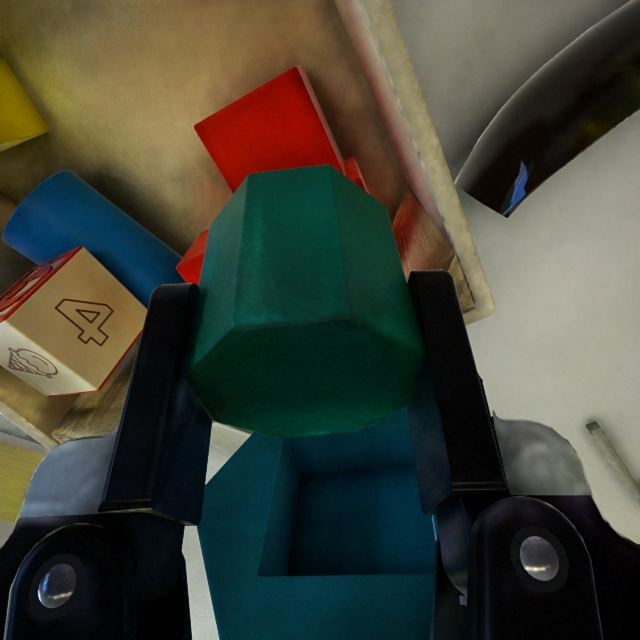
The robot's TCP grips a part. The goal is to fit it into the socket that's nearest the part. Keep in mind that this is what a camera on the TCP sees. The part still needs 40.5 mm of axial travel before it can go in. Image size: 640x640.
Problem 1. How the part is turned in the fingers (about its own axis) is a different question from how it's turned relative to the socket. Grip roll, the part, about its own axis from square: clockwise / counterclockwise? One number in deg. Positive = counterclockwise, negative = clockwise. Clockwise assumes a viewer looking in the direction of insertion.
+1.5
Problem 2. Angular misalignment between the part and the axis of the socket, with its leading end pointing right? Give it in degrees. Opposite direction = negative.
-2.9
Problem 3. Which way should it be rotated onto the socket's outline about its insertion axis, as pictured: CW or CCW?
CW
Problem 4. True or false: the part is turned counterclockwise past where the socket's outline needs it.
True
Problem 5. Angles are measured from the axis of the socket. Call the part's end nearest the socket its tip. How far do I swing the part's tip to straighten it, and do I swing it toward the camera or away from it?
19.2°, toward the camera
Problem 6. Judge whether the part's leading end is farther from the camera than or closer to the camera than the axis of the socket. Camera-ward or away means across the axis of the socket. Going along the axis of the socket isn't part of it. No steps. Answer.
Farther
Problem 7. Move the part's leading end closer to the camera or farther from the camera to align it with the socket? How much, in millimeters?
Closer, 8.2 mm
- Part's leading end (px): (314, 359)
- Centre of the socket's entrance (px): (347, 490)
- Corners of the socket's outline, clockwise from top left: (284, 434), (418, 422), (442, 573), (257, 576)
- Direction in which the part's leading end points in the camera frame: [0.09, 0.62, 0.78]
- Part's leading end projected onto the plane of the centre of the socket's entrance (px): (345, 464)
